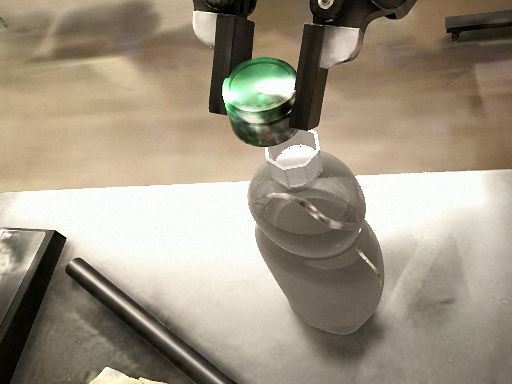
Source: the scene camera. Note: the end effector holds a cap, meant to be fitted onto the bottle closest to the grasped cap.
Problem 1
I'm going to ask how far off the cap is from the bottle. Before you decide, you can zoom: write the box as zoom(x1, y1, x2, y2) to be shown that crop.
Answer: zoom(140, 30, 310, 200)
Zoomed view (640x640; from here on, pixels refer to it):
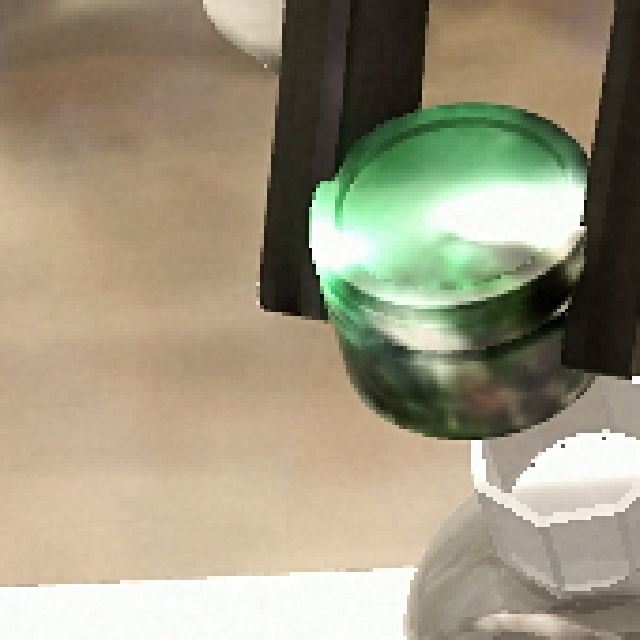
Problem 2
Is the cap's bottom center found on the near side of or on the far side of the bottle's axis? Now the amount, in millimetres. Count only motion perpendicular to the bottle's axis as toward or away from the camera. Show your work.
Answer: Bottom at (477, 333), bottle at (570, 435)
Gap along the axis ≈ 14.2 mm
Pushed straight on, it lands at (501, 411)
Its miss has a component of 42.5 px to the far side
Scale that way ≈ 6.72 px/mm
Offset = 42.5 / 6.72 = 6.3 mm
So: far side, 6.3 mm
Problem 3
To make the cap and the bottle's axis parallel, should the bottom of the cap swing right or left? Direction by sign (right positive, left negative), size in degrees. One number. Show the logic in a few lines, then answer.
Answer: Bottom at (477, 333)
10 mm back along its center line: (466, 269)
If it were straight, that would be at (458, 272)
The difference has a component of 8.6 px right
At about 9.46 px/mm, that's 8.6 / 9.46 = 0.9 mm
Its top leans asin(0.9 / 10) = 5° that way, so its bottom points left
So: 5
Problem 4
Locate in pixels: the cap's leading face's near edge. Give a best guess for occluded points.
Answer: (505, 437)
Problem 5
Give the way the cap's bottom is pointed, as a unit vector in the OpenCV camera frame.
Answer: [0.14, 0.54, 0.83]
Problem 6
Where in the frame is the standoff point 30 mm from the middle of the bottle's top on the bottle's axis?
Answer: (524, 258)
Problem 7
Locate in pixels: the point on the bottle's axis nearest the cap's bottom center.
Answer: (550, 357)
